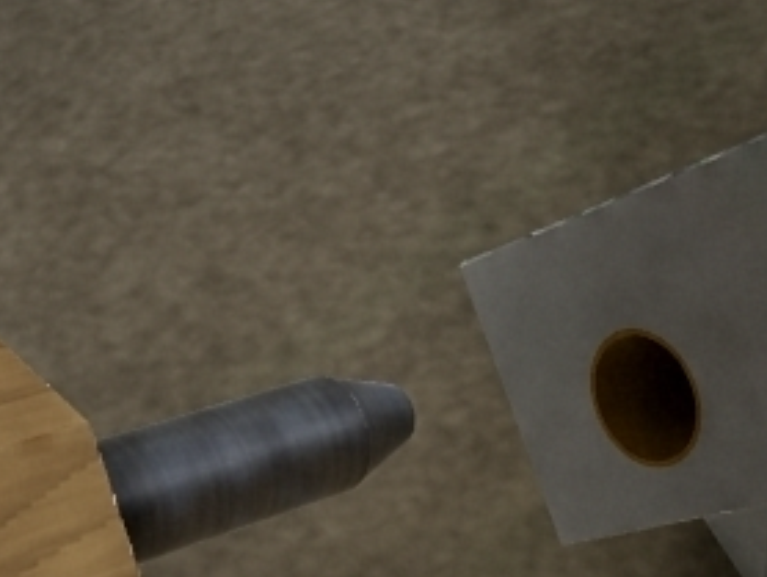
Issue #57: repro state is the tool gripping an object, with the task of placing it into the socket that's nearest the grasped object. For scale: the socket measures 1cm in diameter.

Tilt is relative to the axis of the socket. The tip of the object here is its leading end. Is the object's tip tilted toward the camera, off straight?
No.
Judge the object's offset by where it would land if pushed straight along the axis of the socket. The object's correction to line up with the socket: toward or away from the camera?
Away
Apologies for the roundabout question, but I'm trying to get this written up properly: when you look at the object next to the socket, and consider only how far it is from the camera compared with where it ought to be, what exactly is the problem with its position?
It's too close to the camera
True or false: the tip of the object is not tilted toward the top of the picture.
True
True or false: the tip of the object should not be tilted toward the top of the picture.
False
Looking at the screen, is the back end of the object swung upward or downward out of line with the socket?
upward
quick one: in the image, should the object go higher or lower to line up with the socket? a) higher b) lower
b
